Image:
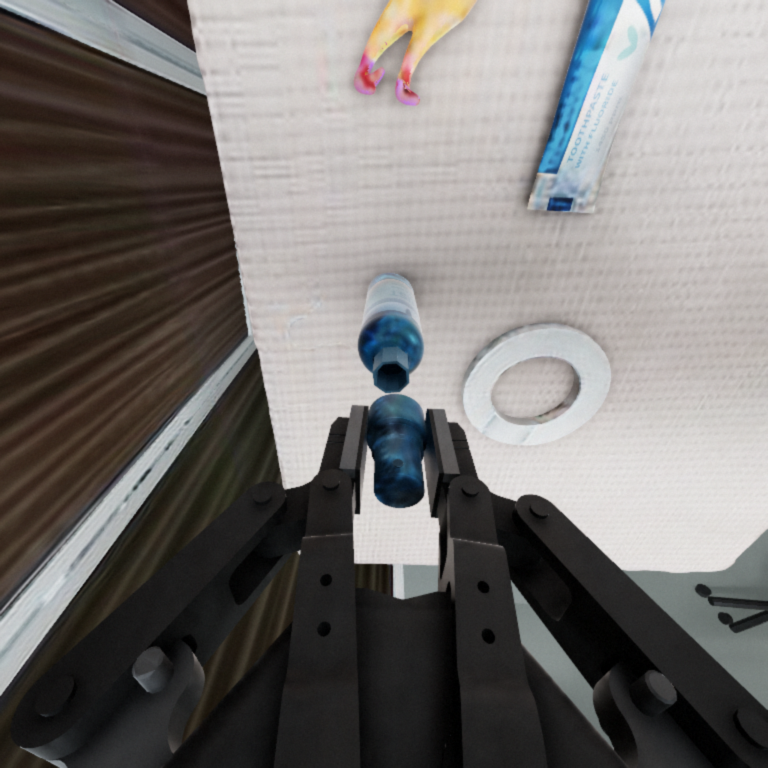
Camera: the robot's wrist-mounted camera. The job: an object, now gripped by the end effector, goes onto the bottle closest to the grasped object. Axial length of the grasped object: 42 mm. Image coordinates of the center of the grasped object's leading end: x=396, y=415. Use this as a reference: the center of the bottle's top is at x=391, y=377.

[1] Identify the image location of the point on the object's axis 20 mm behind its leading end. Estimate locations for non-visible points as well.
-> x=396, y=447

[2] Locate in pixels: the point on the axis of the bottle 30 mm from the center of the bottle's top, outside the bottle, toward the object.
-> x=391, y=414

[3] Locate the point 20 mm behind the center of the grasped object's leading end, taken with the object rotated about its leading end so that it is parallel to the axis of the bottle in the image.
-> x=396, y=446

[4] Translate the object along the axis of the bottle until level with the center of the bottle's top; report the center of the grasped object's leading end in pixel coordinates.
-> x=395, y=386

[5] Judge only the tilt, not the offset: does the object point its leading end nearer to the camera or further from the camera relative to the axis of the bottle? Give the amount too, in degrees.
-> 1° nearer

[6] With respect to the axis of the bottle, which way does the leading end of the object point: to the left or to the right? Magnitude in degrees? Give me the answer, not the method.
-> 1° right

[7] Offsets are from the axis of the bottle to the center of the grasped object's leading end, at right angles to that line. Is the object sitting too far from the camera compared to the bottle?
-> Yes

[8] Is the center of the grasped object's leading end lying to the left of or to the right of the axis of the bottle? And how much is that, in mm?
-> 2 mm right
